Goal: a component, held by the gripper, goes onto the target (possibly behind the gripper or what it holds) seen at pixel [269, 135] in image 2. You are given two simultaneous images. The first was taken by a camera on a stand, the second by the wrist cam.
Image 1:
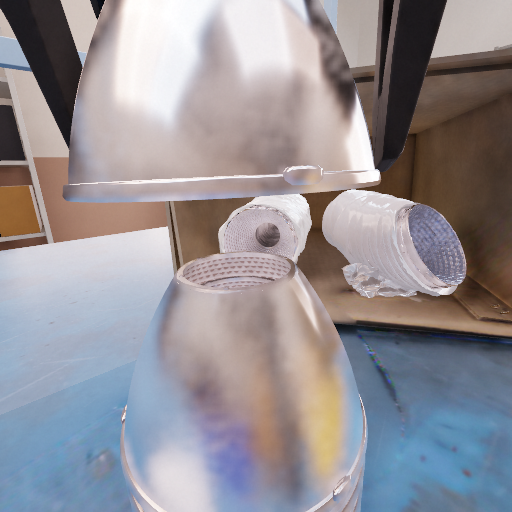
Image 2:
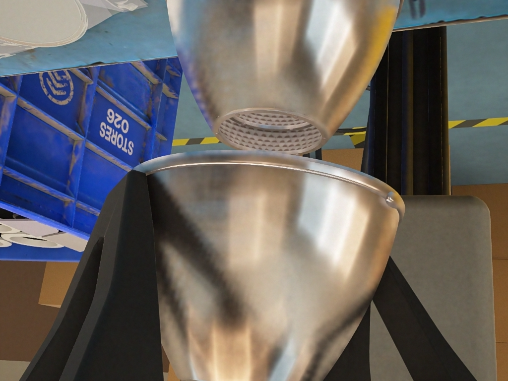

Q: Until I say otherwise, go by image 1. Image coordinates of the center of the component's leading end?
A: [229, 188]
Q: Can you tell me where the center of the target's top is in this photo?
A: [237, 266]
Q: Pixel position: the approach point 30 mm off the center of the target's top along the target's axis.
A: [230, 147]
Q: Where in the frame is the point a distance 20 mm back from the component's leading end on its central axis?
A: [222, 101]
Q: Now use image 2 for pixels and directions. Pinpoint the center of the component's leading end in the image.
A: [262, 203]
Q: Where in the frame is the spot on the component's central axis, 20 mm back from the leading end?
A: [255, 280]
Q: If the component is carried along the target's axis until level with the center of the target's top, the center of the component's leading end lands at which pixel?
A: [269, 131]
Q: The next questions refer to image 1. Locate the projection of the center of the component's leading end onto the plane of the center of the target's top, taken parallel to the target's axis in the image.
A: [233, 263]
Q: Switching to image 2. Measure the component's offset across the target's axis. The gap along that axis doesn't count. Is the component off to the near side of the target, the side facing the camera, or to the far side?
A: near
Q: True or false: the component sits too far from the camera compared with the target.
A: False
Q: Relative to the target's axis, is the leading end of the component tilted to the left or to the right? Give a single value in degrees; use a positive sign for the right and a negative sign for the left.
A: 0
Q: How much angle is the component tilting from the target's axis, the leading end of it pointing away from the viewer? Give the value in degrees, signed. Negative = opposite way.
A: 1
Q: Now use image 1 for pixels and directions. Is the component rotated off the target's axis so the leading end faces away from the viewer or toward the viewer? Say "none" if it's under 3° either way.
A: none
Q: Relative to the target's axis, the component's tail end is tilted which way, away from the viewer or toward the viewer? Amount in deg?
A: 1° away
